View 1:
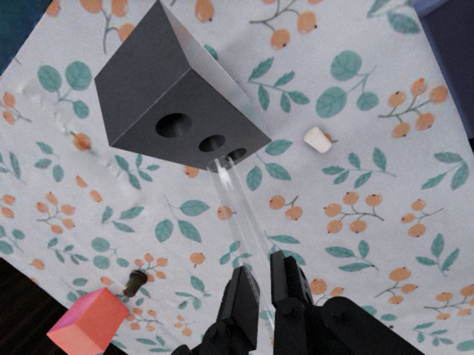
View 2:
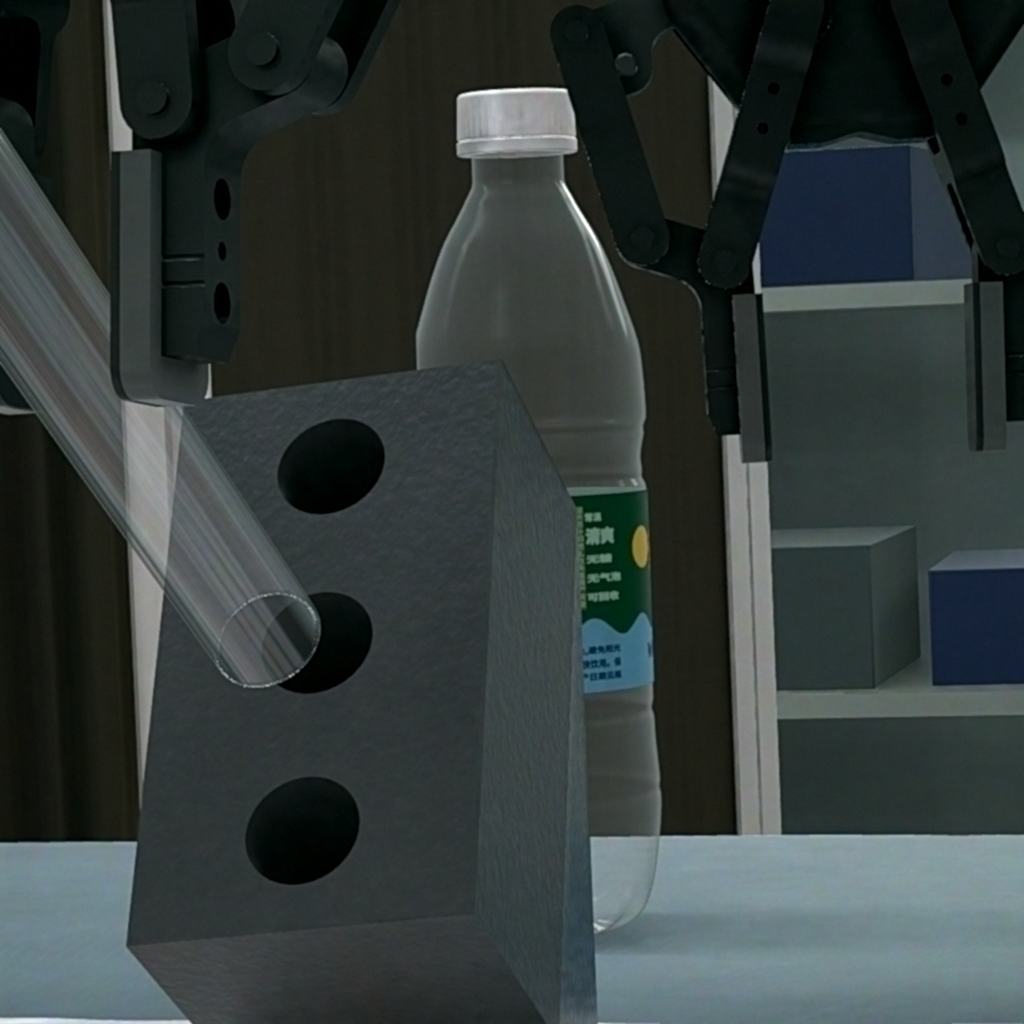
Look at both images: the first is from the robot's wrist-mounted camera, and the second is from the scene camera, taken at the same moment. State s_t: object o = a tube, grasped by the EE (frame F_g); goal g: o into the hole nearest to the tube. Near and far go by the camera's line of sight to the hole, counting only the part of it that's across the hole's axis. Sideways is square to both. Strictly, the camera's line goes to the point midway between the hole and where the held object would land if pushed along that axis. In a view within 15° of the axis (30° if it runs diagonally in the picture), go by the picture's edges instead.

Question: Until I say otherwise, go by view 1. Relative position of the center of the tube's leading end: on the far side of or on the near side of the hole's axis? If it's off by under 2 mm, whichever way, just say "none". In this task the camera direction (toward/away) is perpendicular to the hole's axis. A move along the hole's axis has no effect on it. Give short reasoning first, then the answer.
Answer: View 1: leading end at (219, 163), hole at (212, 143)
View 2: leading end at (267, 639), hole at (317, 642)
Let g be the gap along the axis, d the offset away from view 1's camera, and s the offset to the right in view 1
s ≈ -0.9 mm
In view 1 it looks 15.2 mm out along the axis: 0.86 g + 0.51 d = 15.2
In view 2 it looks -6.8 mm across the axis (right is positive): -0.84 d + 0.55 s = -6.8
Solving: g = 13.2 mm, d = 7.5 mm
Final answer: Far side
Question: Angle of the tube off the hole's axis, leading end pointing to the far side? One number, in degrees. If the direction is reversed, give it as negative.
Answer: 0
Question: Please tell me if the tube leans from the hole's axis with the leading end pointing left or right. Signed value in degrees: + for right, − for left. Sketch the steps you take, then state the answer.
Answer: Leading end at (219, 163)
50 mm back along its center line: (244, 226)
If it were straight, that would be at (246, 226)
The difference has a component of 1.7 px left
At about 1.51 px/mm, that's 1.7 / 1.51 = 1.1 mm
Its back end leans asin(1.1 / 50) = 1° that way, so its leading end points right
Final answer: 1
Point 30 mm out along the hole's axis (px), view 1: (227, 179)
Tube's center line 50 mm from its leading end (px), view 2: (160, 482)
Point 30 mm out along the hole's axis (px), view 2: (260, 554)
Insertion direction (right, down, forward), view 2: [0.28, 0.53, 0.80]
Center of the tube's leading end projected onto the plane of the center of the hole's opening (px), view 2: (292, 676)
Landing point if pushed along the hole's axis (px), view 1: (213, 148)
